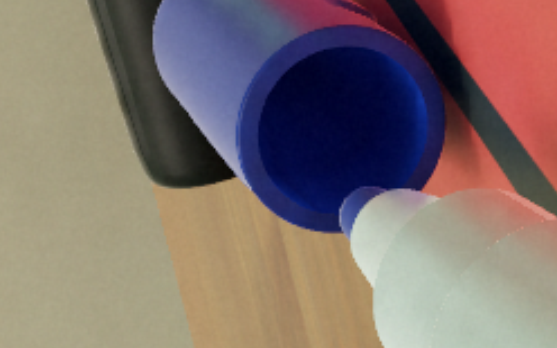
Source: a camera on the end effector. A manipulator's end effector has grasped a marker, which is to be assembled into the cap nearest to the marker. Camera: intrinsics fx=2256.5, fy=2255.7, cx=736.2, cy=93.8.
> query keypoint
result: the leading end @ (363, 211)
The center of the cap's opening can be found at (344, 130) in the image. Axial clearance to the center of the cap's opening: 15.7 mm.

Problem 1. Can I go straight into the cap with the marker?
No. Swing the marker's back end 5 degrees left, pivoting on its leading end. Move the marker 3 mm right. Then push it straight in.

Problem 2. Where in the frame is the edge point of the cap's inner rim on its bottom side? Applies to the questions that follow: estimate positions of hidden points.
(347, 214)

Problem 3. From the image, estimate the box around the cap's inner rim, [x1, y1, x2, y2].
[258, 46, 427, 214]

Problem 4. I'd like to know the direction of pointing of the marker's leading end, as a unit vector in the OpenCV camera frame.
[-0.49, -0.20, 0.85]

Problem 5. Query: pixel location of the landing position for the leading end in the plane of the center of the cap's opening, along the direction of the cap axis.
(302, 151)
